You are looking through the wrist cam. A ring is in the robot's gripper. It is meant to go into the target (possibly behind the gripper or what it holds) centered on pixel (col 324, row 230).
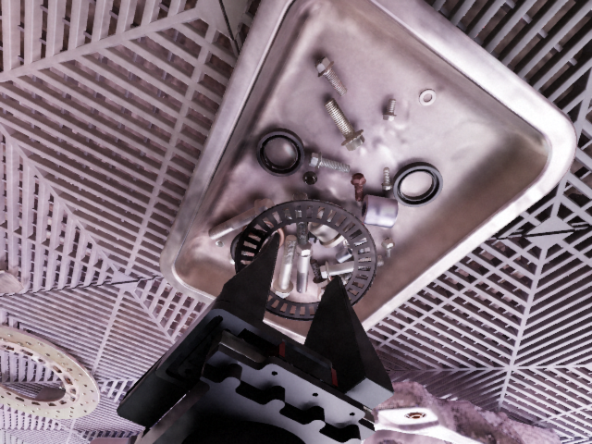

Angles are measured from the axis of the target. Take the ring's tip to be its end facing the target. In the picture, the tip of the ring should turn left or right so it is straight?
right

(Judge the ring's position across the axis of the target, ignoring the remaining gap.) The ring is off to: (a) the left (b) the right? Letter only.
a

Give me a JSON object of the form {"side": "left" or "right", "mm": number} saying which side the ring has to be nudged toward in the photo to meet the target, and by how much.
{"side": "right", "mm": 10.9}

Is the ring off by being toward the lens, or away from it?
Away from the lens, 12.1 mm.

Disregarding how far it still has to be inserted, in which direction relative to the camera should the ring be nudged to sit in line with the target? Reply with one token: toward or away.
toward

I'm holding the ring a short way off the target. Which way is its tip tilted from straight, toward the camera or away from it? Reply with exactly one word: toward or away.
away
